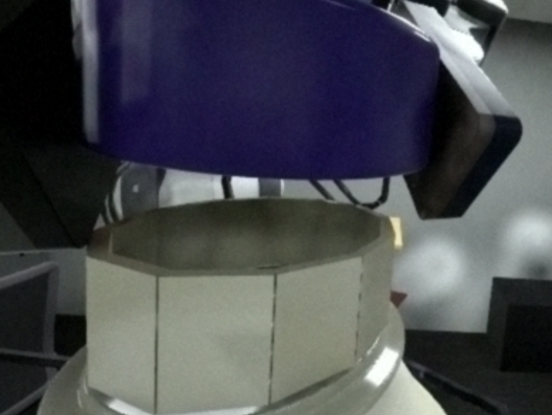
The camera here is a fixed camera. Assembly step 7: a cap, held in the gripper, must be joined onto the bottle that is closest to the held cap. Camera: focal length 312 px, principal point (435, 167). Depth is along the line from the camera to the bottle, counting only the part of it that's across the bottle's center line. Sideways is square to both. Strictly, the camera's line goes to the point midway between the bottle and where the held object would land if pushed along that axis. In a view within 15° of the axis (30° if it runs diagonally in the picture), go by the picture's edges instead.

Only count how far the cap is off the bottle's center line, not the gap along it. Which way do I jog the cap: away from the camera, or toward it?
toward

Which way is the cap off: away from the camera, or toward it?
away
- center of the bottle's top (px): (271, 221)
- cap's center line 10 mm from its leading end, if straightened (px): (294, 75)
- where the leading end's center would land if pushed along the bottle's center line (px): (286, 218)
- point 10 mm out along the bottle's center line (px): (274, 151)

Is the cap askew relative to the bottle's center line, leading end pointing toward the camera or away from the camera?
away

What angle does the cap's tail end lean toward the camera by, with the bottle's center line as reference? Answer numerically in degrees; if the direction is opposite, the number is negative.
6

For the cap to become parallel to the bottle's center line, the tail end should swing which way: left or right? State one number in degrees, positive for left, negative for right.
0
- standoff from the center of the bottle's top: 10.8 mm
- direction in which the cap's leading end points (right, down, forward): [-0.14, 0.97, 0.19]
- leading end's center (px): (290, 145)
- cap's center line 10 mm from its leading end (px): (294, 74)
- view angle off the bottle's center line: 74°

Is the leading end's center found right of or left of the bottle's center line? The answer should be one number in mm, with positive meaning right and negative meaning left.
1.9

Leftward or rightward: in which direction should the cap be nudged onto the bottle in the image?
Leftward
